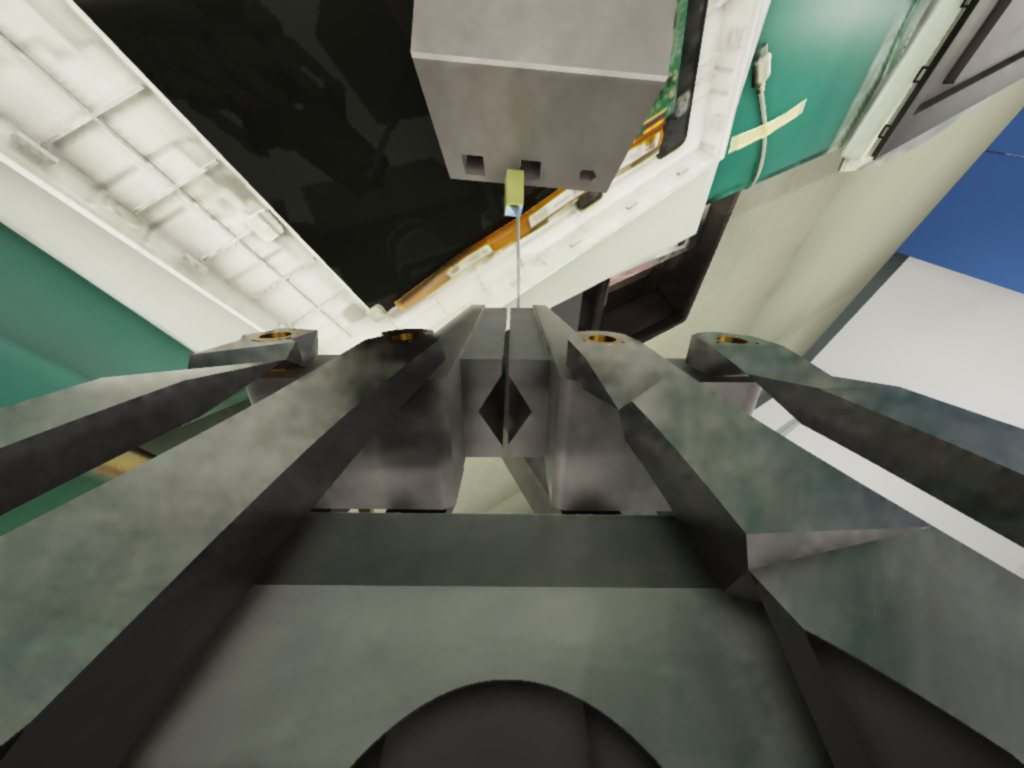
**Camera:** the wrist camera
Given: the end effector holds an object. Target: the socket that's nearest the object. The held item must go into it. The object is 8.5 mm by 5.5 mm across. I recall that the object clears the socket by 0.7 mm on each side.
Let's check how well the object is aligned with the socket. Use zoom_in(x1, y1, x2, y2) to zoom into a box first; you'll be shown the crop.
zoom_in(440, 140, 600, 300)
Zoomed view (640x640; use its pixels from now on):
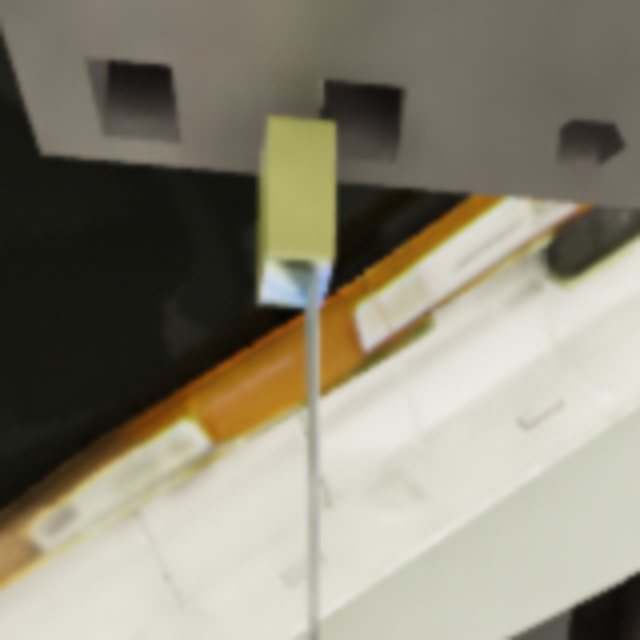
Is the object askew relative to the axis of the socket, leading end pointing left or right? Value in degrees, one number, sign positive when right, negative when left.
-4
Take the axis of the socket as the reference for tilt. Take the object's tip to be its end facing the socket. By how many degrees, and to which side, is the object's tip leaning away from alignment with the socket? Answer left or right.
4 degrees, left
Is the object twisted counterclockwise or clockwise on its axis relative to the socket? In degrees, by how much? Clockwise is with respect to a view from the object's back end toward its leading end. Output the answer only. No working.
clockwise, 6°
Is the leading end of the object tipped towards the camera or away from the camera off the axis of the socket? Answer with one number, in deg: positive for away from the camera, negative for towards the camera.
-1
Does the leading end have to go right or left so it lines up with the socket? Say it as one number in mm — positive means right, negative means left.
5.2
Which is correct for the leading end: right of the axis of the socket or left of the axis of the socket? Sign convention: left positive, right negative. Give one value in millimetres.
5.2
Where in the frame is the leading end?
(296, 144)
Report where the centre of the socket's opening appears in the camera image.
(360, 123)
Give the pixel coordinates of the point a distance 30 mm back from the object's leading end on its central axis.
(292, 512)
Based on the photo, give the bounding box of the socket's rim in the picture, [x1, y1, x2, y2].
[317, 79, 407, 163]
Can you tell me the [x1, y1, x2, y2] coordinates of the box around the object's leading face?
[258, 109, 336, 177]
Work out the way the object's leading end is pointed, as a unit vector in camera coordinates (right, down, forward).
[0.01, -1.00, -0.05]
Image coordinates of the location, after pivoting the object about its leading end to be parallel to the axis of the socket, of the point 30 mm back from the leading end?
(264, 509)
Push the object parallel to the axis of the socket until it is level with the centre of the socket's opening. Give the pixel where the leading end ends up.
(298, 116)
